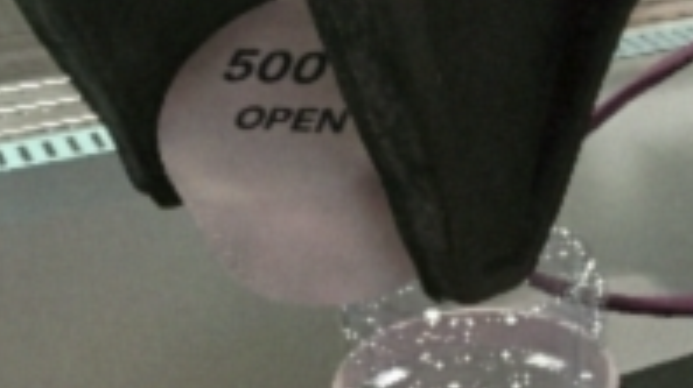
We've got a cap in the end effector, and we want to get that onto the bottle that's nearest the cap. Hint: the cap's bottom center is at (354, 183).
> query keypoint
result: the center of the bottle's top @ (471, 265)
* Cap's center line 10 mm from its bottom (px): (319, 116)
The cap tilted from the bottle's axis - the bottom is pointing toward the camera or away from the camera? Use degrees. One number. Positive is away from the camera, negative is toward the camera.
23
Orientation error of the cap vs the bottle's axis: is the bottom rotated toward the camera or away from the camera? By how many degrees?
Away, 23 degrees
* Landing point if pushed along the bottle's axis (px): (359, 246)
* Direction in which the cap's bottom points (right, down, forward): [0.15, 0.58, 0.80]
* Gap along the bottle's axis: 0.0070 m
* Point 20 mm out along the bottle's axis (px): (462, 77)
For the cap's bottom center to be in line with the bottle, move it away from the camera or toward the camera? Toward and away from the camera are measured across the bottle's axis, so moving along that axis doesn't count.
Toward
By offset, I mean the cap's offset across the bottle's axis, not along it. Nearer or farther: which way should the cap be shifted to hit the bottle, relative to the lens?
Nearer
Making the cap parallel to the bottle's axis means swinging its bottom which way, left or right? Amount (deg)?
Left, 14 degrees
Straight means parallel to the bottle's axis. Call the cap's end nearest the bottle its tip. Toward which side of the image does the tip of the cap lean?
Right
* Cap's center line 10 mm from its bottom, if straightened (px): (345, 90)
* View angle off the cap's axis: 45 degrees
